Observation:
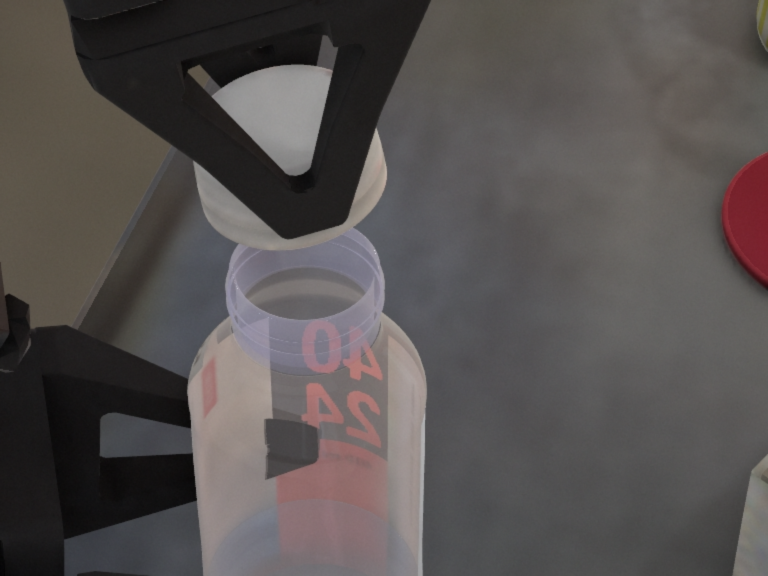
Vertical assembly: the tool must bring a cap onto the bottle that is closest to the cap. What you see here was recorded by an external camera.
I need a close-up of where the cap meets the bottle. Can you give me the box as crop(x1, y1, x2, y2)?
crop(100, 60, 470, 430)
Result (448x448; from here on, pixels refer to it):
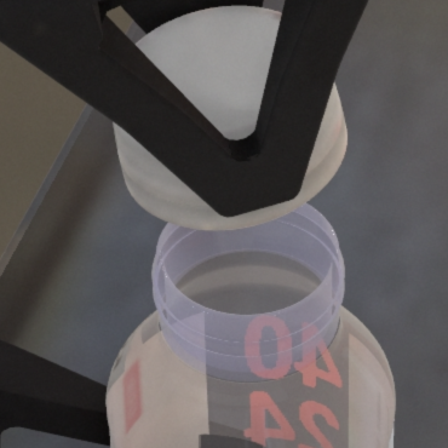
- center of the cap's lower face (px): (236, 155)
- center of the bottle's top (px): (247, 250)
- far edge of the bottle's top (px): (245, 186)
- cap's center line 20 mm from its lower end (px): (216, 72)
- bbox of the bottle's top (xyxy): [155, 186, 340, 318]
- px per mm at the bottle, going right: 5.3
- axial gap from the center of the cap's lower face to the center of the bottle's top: 2.23 cm
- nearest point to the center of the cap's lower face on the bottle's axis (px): (245, 165)
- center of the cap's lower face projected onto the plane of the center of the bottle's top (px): (238, 240)
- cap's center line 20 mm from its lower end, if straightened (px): (233, 74)
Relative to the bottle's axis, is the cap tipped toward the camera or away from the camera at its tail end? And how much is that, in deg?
away, 2°
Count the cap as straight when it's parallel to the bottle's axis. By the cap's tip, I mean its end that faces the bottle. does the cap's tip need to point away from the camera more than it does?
yes
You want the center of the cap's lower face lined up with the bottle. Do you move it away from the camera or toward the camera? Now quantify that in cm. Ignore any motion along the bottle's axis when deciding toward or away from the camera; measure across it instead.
toward, 0.28 cm
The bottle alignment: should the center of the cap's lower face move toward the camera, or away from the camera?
toward
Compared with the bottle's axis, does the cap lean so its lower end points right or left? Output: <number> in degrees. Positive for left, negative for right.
-9
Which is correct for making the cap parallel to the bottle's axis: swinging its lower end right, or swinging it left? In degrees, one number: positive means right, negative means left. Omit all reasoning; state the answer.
-9
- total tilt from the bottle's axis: 9°
